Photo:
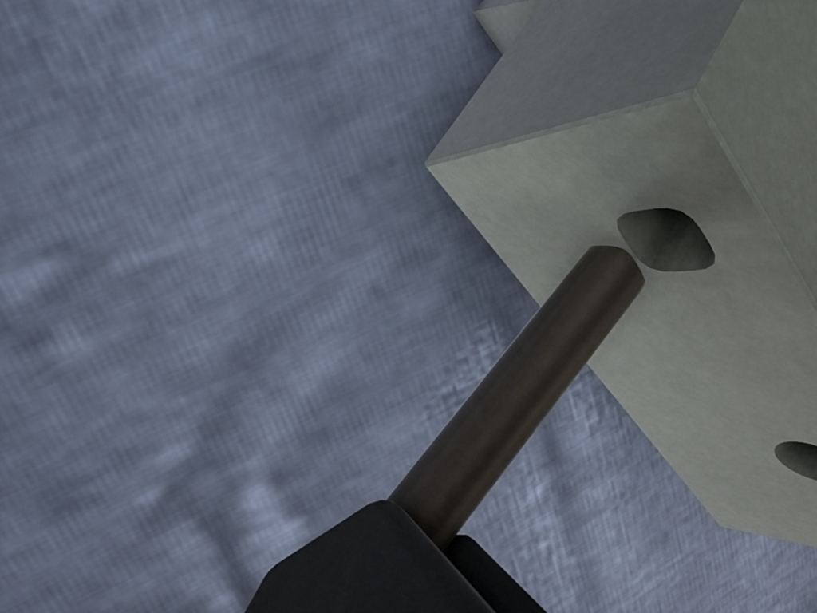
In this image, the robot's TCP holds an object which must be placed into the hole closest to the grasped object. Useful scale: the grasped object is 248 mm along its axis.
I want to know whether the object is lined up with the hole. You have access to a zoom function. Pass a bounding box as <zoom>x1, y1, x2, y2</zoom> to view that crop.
<zoom>387, 110, 817, 540</zoom>
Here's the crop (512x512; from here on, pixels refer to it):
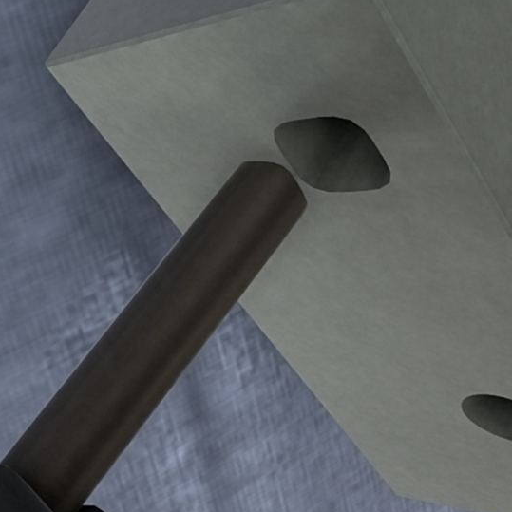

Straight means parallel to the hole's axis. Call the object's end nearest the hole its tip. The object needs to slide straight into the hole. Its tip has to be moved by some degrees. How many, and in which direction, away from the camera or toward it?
3 degrees, away from the camera.

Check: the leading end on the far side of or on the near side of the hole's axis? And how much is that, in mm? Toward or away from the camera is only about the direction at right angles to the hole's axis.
0.4 mm to the near side

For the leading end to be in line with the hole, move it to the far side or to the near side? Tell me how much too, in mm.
0.4 mm to the far side

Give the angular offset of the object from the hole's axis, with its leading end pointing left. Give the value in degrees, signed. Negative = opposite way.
-9

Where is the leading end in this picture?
(276, 181)

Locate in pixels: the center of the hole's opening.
(330, 156)

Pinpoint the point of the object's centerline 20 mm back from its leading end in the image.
(149, 344)

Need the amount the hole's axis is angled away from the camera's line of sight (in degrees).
52

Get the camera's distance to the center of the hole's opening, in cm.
9.1 cm

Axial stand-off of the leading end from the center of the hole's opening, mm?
5.4 mm
